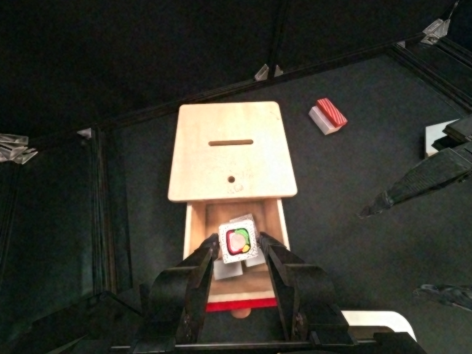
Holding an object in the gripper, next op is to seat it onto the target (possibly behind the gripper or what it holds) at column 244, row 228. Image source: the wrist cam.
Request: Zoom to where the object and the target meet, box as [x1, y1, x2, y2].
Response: [180, 190, 280, 290]
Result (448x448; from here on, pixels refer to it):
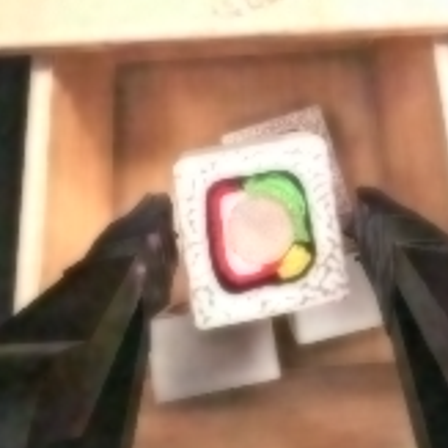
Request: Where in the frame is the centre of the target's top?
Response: (286, 172)
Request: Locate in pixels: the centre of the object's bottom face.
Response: (253, 212)
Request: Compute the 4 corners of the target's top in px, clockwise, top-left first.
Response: (219, 136), (318, 103), (355, 209), (251, 246)
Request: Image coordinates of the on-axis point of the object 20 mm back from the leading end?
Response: (260, 227)
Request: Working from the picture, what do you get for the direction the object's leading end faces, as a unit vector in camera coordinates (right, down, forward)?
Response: [-0.07, 0.24, 0.97]
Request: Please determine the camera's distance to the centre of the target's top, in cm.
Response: 23.4 cm
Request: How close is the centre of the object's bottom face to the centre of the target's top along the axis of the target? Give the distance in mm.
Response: Can't tell exactly from nearly end-on: probably 43 to 67 mm. A side view would settle it.
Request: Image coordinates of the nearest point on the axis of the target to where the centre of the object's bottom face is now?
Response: (295, 162)
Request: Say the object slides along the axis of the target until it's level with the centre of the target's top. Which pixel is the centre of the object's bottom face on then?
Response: (252, 212)
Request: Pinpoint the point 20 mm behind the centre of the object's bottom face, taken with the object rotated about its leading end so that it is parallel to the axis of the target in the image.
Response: (254, 213)
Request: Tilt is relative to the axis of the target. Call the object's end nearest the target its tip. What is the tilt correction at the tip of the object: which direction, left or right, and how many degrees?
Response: Right, 3.9°
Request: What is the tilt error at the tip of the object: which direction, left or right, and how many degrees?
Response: Left, 3.9°
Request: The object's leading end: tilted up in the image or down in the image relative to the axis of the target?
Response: Up
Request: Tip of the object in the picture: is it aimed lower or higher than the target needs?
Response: higher
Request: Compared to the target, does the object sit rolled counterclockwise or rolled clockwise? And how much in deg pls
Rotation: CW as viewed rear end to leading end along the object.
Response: Clockwise, 8.6 degrees
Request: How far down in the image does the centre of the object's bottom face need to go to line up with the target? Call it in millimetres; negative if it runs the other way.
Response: -13
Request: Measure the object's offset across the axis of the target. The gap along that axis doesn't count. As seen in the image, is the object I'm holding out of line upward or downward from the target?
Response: downward
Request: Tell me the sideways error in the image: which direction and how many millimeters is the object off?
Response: Left, 11 mm
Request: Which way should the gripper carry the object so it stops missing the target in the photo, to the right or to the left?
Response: It should carry it to the right.
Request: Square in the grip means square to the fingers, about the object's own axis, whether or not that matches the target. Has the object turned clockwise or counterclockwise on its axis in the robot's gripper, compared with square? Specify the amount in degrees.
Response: Counterclockwise, 6.4 degrees
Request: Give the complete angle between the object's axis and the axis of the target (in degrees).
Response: 9.5 degrees
